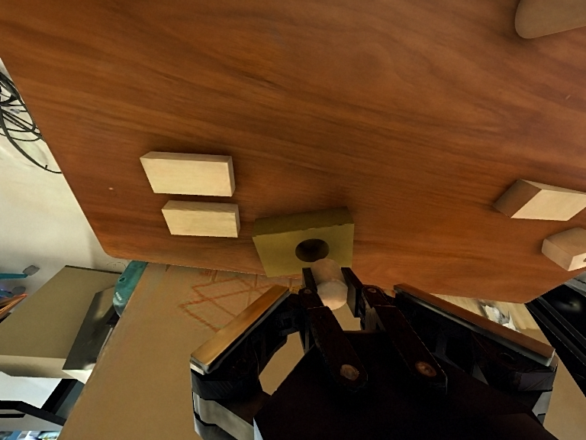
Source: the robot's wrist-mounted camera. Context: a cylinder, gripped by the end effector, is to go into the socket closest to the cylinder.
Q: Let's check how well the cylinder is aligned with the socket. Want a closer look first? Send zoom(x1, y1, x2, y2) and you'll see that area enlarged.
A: zoom(260, 200, 380, 320)
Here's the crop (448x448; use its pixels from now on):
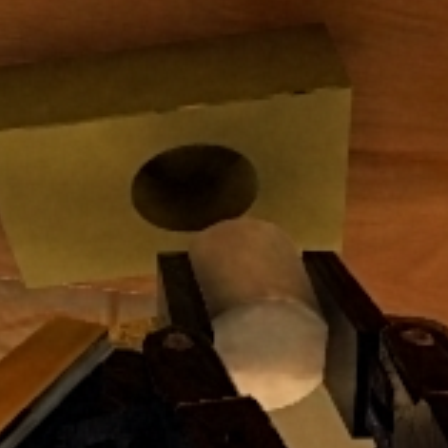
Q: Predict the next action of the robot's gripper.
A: Tilt the cylinder's back end 3° left and 17° away from the camera, pivoting on its leading end. Move the cylinder 7.5 mm left and 11.1 mm towards the camera. Then slide it straight in.
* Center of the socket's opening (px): (194, 190)
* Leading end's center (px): (239, 268)
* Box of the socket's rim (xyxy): [130, 144, 259, 232]
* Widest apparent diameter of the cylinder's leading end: 122 px
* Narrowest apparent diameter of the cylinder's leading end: 99 px
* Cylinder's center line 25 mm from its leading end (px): (261, 342)
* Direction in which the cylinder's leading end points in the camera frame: [-0.03, -0.36, 0.93]
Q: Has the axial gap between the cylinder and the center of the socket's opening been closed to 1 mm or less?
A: No
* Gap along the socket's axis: 16.6 mm
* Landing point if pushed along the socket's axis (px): (229, 215)
